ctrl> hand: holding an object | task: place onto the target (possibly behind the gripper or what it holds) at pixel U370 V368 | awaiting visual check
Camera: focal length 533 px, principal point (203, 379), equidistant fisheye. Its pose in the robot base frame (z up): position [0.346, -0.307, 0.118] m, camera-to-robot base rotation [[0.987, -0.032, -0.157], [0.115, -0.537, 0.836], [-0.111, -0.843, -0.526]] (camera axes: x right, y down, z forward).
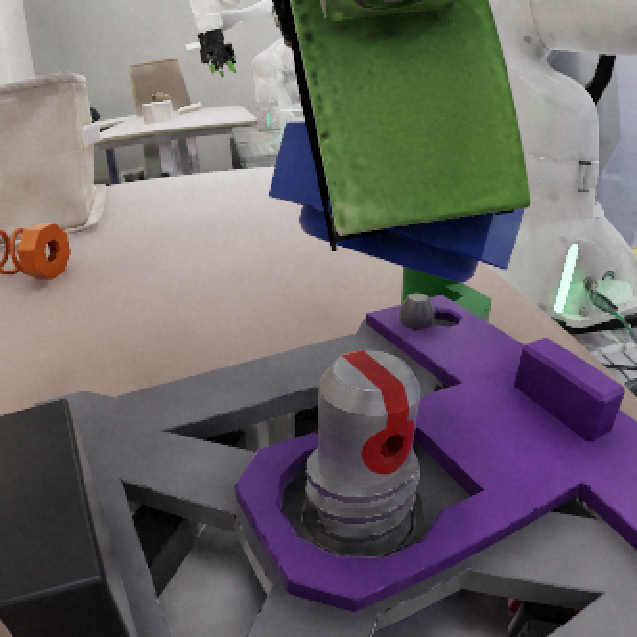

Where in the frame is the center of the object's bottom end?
(384, 255)
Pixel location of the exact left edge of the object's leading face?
(297, 229)
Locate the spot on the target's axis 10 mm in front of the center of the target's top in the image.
(373, 309)
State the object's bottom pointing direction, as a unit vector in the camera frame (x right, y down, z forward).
[-0.22, 0.91, 0.36]
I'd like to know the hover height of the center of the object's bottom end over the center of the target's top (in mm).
15
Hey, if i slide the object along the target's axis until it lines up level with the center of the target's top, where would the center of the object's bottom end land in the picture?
(380, 344)
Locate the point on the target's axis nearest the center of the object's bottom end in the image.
(375, 273)
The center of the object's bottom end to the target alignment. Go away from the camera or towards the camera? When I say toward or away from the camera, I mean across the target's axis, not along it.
towards
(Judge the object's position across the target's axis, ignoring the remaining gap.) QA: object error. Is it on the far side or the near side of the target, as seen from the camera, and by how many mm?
Far side, 8 mm
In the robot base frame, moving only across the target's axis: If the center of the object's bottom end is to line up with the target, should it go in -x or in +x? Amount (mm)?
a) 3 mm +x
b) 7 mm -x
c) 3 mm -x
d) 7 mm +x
c
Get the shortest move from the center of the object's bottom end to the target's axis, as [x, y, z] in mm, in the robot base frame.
[-2.8, -7.7, 0.0]
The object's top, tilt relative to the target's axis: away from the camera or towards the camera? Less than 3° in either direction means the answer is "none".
away
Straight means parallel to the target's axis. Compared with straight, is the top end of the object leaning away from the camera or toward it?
Away
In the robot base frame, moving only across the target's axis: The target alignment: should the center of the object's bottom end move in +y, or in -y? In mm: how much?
8 mm -y
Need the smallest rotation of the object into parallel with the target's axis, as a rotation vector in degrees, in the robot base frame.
[13, -18, 0]
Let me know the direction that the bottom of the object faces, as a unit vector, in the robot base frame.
[-0.30, -0.21, -0.93]
